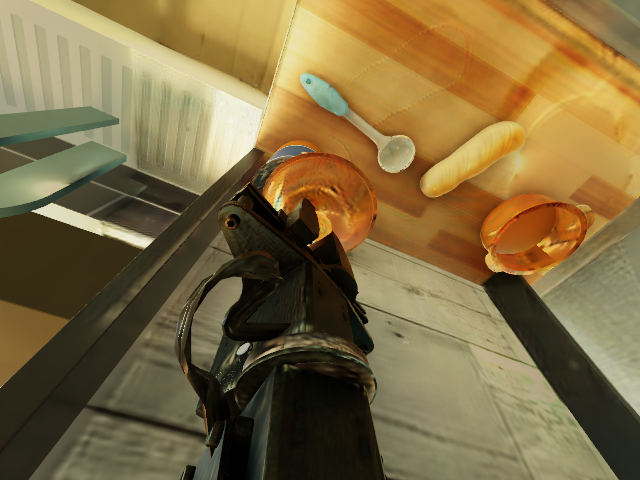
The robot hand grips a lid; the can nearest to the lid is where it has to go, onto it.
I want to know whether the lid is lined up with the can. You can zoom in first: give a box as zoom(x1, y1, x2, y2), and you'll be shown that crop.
zoom(180, 60, 460, 340)
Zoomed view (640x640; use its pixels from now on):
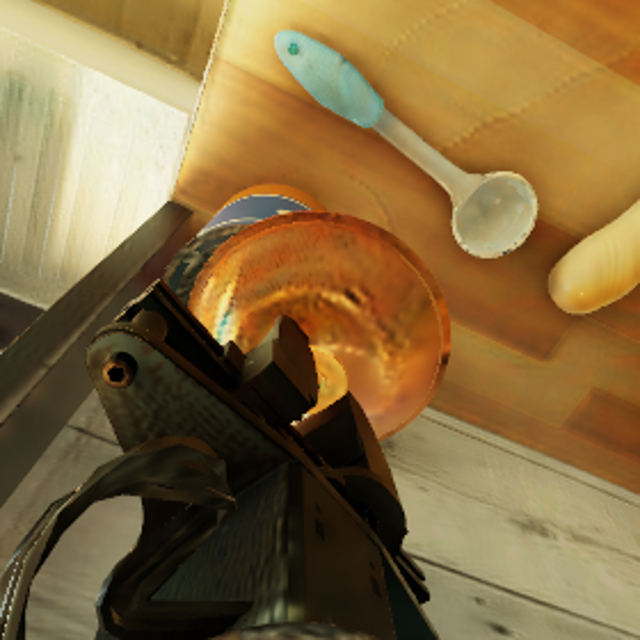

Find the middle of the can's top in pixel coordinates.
(249, 320)

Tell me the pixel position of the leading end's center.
(316, 345)

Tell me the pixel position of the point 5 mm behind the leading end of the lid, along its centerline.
(315, 352)

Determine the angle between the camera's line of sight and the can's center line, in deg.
25°

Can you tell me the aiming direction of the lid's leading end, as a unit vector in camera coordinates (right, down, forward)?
[0.08, -0.54, 0.84]

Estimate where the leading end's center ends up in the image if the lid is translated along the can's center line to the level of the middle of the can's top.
(320, 315)

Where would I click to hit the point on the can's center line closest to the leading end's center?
(237, 351)

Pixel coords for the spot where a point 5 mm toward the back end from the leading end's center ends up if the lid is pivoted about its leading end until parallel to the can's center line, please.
(315, 352)

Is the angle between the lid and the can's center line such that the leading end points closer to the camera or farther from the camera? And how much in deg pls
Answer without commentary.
closer, 1°

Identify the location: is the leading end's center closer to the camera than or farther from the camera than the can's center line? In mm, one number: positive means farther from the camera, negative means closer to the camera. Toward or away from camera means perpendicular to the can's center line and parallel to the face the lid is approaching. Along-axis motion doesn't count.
-9
